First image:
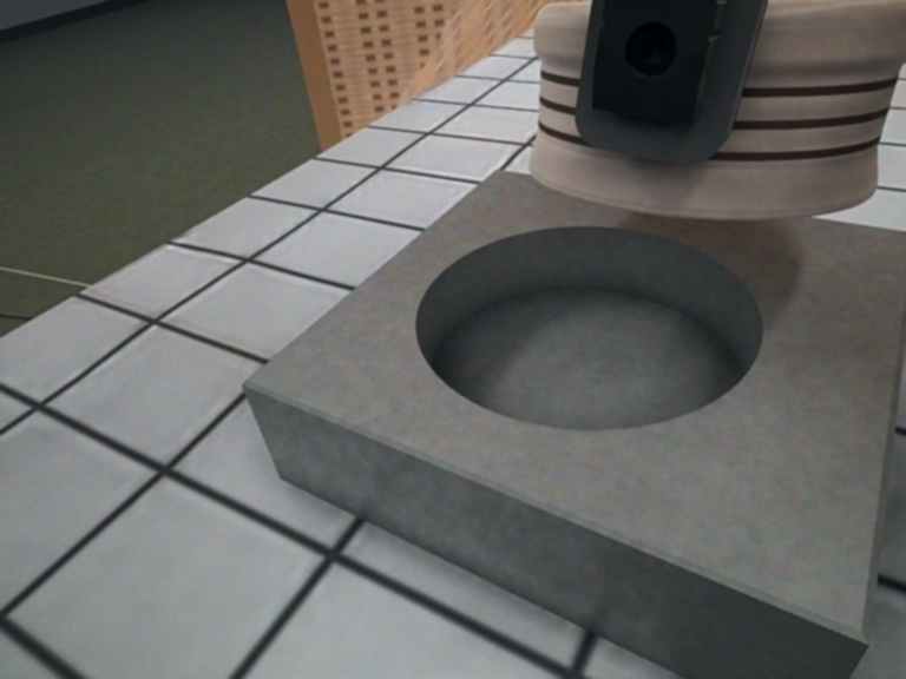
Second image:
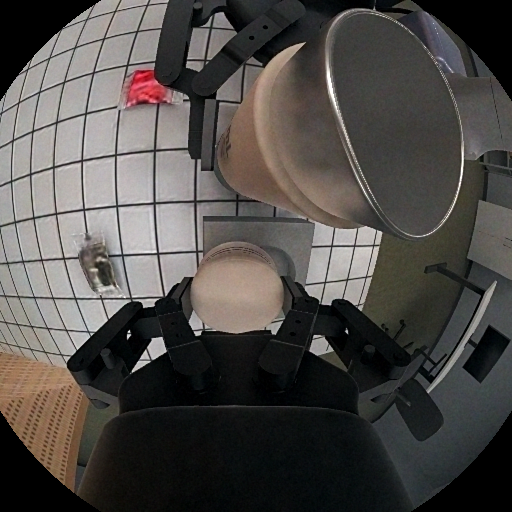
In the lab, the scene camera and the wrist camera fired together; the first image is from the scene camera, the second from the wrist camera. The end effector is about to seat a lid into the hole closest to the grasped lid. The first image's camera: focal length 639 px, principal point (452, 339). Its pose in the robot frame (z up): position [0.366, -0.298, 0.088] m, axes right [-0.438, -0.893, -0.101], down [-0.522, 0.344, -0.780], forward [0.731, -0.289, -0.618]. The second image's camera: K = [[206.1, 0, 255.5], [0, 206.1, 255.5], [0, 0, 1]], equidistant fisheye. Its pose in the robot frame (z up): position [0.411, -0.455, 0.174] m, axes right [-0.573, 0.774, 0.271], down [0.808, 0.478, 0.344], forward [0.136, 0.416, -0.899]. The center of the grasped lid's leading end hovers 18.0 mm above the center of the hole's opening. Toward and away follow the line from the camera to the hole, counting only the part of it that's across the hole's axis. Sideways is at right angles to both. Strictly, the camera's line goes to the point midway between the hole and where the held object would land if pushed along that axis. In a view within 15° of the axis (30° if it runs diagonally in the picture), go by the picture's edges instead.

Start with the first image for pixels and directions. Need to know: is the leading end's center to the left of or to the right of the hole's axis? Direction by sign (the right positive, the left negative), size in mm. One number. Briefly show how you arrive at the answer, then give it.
Leading end at (689, 172), hole at (580, 307)
Gap along the axis ≈ 18.0 mm
Pushed straight in, it lands at (678, 249)
Its miss has a component of 92.4 px to the right
Scale that way ≈ 4.95 px/mm
Offset = 92.4 / 4.95 = 18.7 mm
Answer: 18.7
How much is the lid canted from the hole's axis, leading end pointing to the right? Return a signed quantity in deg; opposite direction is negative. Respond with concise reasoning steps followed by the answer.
Leading end at (689, 172)
10 mm back along its center line: (697, 120)
If it were straight, that would be at (696, 123)
The difference has a component of 2.0 px to the right
At about 5.48 px/mm, that's 2.0 / 5.48 = 0.4 mm
Its back end leans asin(0.4 / 10) = 2° that way, so its leading end points to the left
Answer: -2
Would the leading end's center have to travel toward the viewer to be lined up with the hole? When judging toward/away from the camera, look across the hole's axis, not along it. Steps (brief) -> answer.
The first image: leading end at (689, 172), hole at (580, 307)
The second image: leading end at (237, 280), hole at (263, 280)
Let g be the gap along the axis, d the offset away from the first image's camera, and s the offset to the right in the first image
s ≈ 18.7 mm
In the first image it looks 27.8 mm out along the axis: 0.81 g + 0.58 d - 0.05 s = 27.8
In the second image it looks -17.3 mm across the axis (right is positive): -0.95 d + 0.31 s = -17.3
Solving: g = 18.1 mm, d = 24.3 mm
Answer: Yes
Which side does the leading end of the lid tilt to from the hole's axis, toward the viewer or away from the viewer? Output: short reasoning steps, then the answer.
If it were straight, the lid would be seen about 66° from end-on
It's seen about 77° from end-on
Its back end leans 77 - 66 = 11° away from the viewer, so its leading end points toward the viewer
Answer: Toward
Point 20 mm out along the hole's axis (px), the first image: (583, 217)
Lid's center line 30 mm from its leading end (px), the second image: (237, 301)
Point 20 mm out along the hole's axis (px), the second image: (270, 290)
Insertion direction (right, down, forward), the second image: [-0.27, -0.34, 0.90]
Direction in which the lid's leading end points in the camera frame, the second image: [-0.08, -0.36, 0.93]
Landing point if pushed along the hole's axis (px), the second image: (233, 270)
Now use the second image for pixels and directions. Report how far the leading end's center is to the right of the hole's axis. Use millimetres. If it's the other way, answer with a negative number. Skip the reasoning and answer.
-19.6
